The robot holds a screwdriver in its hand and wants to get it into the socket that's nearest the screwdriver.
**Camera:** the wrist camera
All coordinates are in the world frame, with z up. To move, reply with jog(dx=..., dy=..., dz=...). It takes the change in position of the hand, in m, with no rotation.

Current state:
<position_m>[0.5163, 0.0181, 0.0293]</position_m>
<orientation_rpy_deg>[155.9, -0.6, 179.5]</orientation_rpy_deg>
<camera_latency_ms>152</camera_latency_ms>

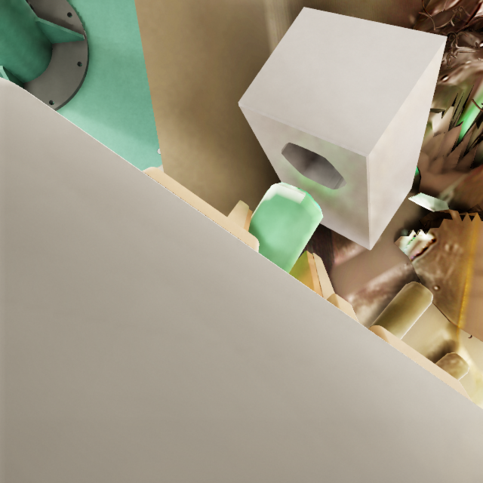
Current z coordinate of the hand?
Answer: 0.0293
